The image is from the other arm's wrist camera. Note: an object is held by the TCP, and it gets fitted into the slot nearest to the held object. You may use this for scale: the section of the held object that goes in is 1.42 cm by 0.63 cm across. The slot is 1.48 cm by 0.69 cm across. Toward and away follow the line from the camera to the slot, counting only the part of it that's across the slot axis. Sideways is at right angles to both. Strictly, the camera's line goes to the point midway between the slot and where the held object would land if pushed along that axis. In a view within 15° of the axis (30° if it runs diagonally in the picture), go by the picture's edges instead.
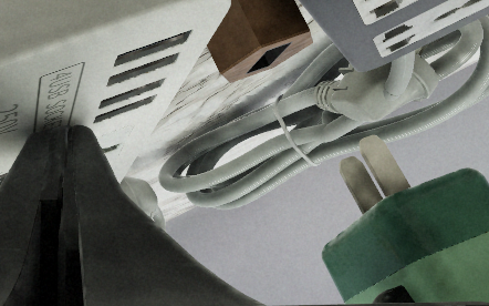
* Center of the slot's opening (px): (268, 58)
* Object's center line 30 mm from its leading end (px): (422, 265)
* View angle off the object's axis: 78°
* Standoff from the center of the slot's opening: 28 mm
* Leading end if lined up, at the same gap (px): (320, 162)
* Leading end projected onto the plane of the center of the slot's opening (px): (302, 46)
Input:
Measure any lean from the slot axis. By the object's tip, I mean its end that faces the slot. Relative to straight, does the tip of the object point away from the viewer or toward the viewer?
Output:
away
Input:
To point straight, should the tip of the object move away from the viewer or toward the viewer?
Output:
toward
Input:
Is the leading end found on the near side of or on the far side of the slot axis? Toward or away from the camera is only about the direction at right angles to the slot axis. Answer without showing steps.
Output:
Far side
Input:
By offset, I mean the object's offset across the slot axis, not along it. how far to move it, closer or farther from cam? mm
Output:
closer, 5 mm
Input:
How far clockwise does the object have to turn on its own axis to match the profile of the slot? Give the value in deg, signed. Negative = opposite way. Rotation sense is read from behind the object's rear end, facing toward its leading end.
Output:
1
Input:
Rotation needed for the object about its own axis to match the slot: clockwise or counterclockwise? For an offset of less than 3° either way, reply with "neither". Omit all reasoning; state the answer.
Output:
neither
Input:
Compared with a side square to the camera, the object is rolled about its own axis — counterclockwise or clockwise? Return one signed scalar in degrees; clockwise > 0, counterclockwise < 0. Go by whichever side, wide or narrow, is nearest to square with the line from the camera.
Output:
31
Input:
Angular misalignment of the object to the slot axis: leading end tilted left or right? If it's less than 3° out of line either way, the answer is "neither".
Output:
neither
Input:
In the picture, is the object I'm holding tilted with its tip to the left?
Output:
Yes
